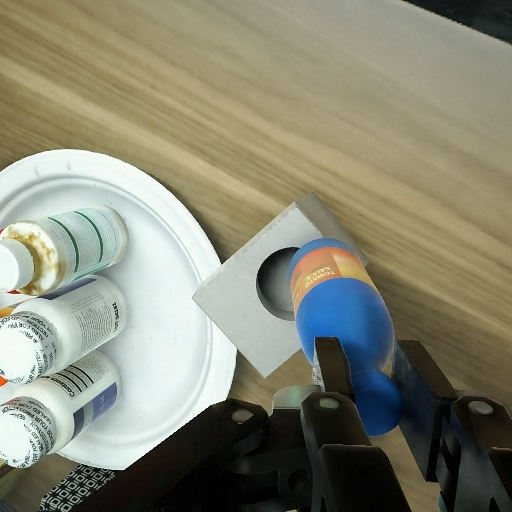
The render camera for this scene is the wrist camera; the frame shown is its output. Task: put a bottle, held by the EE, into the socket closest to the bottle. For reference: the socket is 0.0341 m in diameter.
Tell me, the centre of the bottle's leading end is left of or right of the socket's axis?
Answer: right

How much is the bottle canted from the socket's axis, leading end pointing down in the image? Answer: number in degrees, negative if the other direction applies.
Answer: -9.7

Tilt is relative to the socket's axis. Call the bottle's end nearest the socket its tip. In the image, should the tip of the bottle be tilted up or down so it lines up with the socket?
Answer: down

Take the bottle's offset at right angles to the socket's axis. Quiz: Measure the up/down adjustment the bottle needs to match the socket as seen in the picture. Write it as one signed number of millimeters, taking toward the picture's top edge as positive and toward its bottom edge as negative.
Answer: -6 mm

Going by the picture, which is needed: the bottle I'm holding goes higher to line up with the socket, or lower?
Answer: lower

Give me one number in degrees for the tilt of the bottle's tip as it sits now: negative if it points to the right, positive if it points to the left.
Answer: +2.4°

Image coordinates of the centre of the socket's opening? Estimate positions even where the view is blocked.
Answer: (293, 284)

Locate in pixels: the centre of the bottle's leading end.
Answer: (325, 272)

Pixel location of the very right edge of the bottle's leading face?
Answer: (362, 272)

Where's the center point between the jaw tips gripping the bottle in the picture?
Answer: (363, 369)

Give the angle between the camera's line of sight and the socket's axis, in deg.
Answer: 11.1 degrees

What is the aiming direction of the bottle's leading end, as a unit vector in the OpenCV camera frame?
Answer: [-0.01, -0.31, 0.95]

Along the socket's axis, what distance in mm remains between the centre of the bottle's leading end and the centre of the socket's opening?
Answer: Unclear when looking along the axis: probably 0 to 26 mm. A side view would help.

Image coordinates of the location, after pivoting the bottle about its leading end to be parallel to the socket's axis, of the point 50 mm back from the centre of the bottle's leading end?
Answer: (336, 296)

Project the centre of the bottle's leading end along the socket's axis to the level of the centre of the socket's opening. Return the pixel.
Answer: (324, 270)
